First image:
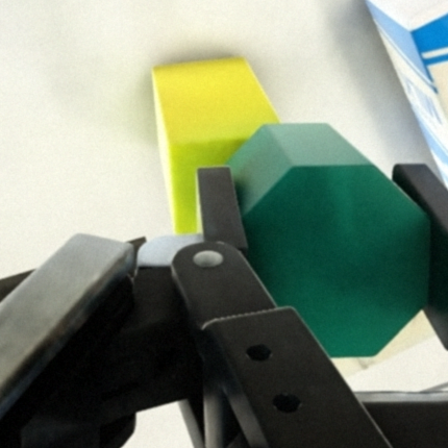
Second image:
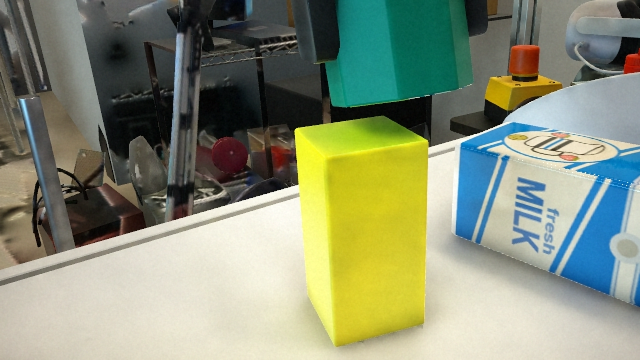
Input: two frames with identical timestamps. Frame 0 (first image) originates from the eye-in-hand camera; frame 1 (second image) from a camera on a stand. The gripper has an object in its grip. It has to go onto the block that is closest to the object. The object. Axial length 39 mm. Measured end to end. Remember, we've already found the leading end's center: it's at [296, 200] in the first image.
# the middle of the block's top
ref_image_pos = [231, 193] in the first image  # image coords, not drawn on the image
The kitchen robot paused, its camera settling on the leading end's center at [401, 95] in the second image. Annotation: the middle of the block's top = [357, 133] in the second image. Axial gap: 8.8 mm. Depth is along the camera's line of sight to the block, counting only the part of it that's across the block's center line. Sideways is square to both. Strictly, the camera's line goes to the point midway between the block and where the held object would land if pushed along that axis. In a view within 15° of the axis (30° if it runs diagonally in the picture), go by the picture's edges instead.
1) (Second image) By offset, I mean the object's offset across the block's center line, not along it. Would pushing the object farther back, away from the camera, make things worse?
Yes

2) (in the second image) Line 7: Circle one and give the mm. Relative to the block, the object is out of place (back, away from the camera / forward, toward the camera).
Back, away from the camera, 6.5 mm

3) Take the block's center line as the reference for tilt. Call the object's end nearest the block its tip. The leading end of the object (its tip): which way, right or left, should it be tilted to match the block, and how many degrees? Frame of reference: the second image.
Left, 8°

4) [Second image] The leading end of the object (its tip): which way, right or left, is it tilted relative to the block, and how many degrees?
Right, 8°

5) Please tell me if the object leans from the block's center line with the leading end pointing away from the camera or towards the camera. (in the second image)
Towards

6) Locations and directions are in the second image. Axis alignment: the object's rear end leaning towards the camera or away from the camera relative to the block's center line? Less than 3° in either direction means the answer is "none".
Away
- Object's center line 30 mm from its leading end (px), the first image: [324, 246]
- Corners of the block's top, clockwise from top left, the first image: [167, 146], [289, 132], [292, 237], [176, 250]
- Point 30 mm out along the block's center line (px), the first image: [255, 261]
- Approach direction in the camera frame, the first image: [-0.09, -0.34, 0.94]
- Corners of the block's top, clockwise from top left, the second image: [292, 127], [384, 114], [430, 139], [323, 157]
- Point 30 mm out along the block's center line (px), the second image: [353, 22]
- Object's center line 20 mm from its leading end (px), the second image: [391, 23]
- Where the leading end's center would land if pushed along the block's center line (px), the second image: [401, 125]
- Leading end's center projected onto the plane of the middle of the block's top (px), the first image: [287, 183]
